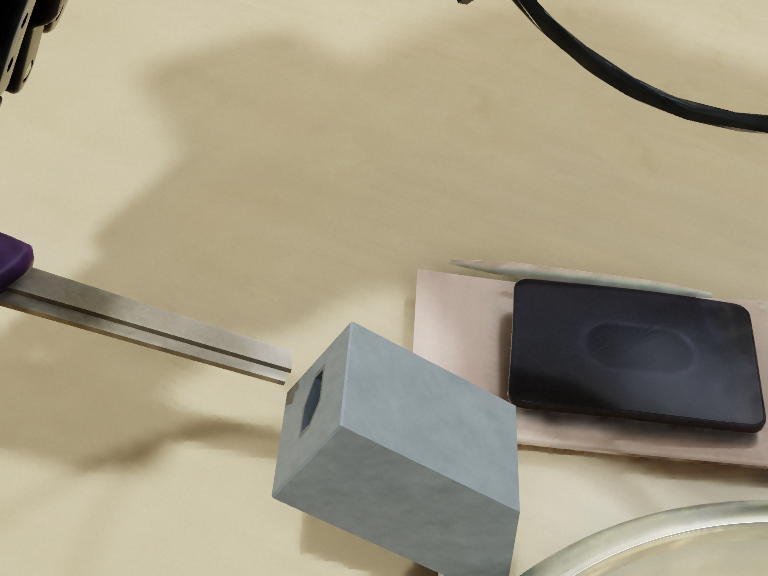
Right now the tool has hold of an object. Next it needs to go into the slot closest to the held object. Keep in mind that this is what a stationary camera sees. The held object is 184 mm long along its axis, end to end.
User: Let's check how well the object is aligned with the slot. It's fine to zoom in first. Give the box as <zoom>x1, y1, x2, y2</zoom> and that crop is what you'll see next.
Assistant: <zoom>130, 250, 390, 510</zoom>
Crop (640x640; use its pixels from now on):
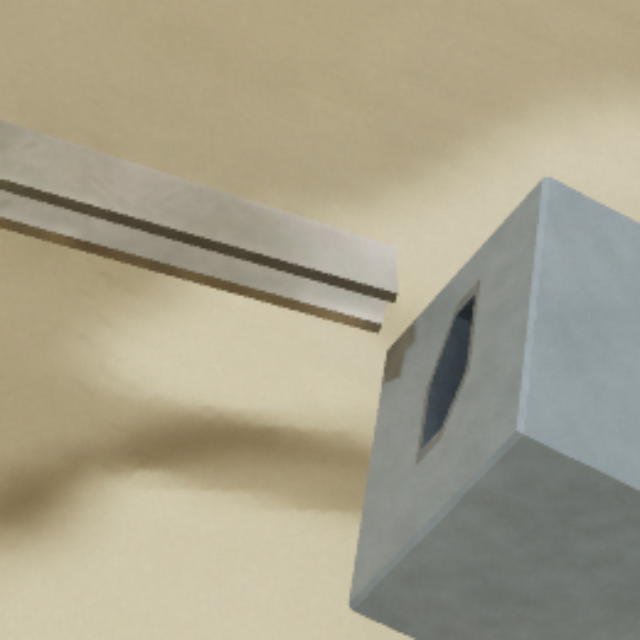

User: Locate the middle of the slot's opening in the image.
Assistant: (448, 370)

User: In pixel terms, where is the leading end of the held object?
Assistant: (396, 292)

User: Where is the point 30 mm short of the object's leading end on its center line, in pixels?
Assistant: (89, 202)

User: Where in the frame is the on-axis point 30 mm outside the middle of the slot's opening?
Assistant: (166, 233)

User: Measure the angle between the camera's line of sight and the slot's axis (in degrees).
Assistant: 71°

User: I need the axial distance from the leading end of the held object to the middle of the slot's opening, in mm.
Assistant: 6.4 mm

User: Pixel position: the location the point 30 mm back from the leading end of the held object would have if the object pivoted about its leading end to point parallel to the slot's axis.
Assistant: (115, 154)

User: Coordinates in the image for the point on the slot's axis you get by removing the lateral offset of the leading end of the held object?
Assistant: (390, 342)

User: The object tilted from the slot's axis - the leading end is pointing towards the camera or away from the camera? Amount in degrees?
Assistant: Towards, 12°

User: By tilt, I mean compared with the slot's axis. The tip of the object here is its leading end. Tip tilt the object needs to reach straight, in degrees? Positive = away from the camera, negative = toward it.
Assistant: +12°

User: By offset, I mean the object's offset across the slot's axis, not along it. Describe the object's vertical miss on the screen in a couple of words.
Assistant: Too far up

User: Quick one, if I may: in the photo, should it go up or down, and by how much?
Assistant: Down, 4.4 mm

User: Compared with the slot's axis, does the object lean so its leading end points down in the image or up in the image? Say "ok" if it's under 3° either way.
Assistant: Up

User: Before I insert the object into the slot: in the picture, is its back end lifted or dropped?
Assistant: Dropped

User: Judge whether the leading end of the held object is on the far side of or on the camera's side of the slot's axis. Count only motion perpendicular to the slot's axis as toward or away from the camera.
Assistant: Far side

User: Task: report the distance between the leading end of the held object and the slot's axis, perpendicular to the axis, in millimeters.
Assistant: 6.7 mm
